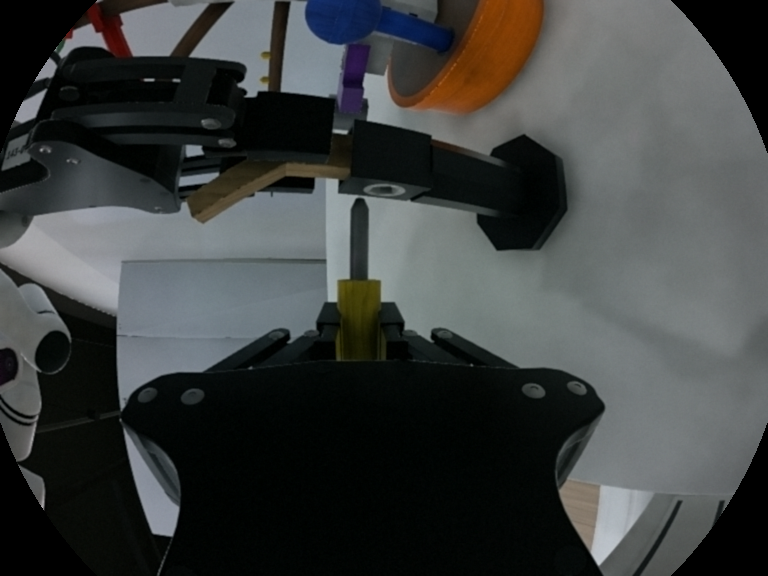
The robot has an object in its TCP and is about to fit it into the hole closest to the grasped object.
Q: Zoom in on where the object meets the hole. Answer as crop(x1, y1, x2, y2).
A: crop(300, 160, 430, 290)
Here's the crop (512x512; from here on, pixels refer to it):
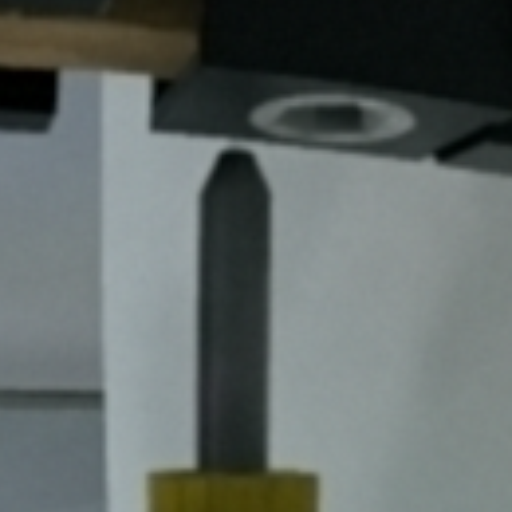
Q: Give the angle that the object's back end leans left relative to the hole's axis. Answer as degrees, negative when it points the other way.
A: -1
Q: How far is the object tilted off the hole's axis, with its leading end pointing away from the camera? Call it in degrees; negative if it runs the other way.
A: -1
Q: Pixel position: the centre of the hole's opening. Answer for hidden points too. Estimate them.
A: (332, 120)
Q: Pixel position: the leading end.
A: (236, 150)
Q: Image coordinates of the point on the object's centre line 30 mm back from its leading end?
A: (231, 493)
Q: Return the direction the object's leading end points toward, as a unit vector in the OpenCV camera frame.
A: [0.01, -1.00, -0.08]
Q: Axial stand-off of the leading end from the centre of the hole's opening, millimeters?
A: 2.2 mm
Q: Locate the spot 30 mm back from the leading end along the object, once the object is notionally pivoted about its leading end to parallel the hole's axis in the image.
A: (225, 493)
